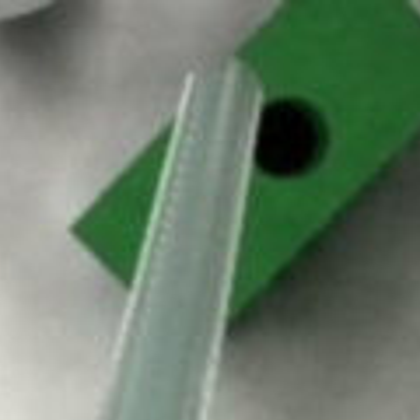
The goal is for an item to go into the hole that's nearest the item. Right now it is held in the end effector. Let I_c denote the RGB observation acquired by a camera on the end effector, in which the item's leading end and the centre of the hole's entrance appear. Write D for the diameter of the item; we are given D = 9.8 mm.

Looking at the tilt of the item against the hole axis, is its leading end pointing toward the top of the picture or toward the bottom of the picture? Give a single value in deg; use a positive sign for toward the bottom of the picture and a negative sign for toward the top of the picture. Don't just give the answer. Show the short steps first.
Leading end at (223, 94)
50 mm back along its center line: (192, 237)
If it were straight, that would be at (224, 82)
The difference has a component of 155.3 px toward the bottom of the picture
At about 9.51 px/mm, that's 155.3 / 9.51 = 16.3 mm
Its back end leans asin(16.3 / 50) = 19° that way, so its leading end points toward the top of the picture
Answer: -19

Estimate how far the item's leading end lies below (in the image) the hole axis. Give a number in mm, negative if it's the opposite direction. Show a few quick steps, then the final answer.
Leading end at (223, 94), hole at (289, 138)
Gap along the axis ≈ 20.5 mm
Pushed straight in, it lands at (223, 97)
Its miss has a component of 41.0 px toward the top of the picture
Scale that way ≈ 7.42 px/mm
Offset = 41.0 / 7.42 = 5.5 mm
Answer: -5.5

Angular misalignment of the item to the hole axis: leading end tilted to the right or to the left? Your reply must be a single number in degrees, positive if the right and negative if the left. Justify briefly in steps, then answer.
Leading end at (223, 94)
50 mm back along its center line: (192, 237)
If it were straight, that would be at (224, 82)
The difference has a component of 29.6 px to the left
At about 9.25 px/mm, that's 29.6 / 9.25 = 3.2 mm
Its back end leans asin(3.2 / 50) = 4° that way, so its leading end points to the right
Answer: 4
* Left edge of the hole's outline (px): (248, 138)
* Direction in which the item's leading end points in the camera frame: [0.12, -0.54, 0.83]
